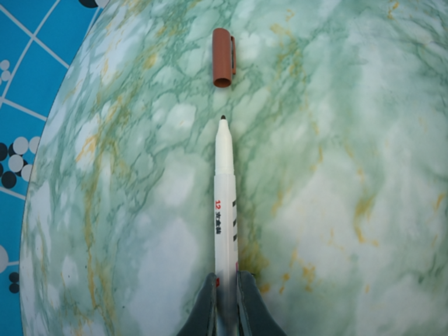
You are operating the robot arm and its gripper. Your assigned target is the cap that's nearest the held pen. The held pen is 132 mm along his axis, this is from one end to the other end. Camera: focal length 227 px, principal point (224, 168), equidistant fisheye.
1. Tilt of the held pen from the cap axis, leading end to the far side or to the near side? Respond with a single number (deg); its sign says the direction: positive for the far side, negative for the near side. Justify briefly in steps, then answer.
If it were straight, the held pen would be seen about 63° from end-on
It's seen about 61° from end-on
Its tail end leans 63 - 61 = 2° to the near side, so its leading end points to the far side
=> 2

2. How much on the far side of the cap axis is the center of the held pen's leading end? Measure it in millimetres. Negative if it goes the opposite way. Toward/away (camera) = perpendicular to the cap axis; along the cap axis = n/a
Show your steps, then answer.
Leading end at (223, 115), cap at (222, 82)
Gap along the axis ≈ 20.8 mm
Pushed straight in, it lands at (222, 82)
Its miss has a component of 0.4 px to the near side
Scale that way ≈ 0.99 px/mm
Offset = 0.4 / 0.99 = 0.4 mm
=> -0.4

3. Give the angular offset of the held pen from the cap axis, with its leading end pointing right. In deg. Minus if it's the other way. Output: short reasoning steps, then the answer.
Leading end at (223, 115)
50 mm back along its center line: (225, 212)
If it were straight, that would be at (224, 213)
The difference has a component of 0.6 px right
At about 2.16 px/mm, that's 0.6 / 2.16 = 0.3 mm
Its tail end leans asin(0.3 / 50) = 0° that way
=> 0
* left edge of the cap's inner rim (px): (214, 83)
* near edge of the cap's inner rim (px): (222, 78)
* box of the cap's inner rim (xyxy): [214, 78, 230, 87]
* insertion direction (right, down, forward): [-0.02, -0.97, 0.23]
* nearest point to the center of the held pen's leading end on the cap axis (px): (222, 115)
